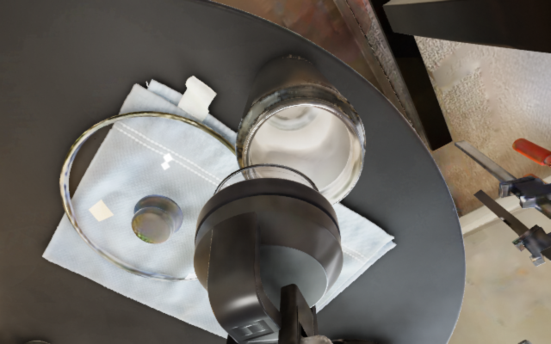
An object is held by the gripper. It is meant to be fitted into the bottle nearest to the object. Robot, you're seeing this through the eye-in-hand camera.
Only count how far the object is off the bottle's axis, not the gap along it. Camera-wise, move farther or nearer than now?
Nearer

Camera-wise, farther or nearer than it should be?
Farther

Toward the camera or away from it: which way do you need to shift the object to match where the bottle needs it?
Toward

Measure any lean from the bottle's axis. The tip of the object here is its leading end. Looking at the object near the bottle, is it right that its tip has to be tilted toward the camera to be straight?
No

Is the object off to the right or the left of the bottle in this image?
The left
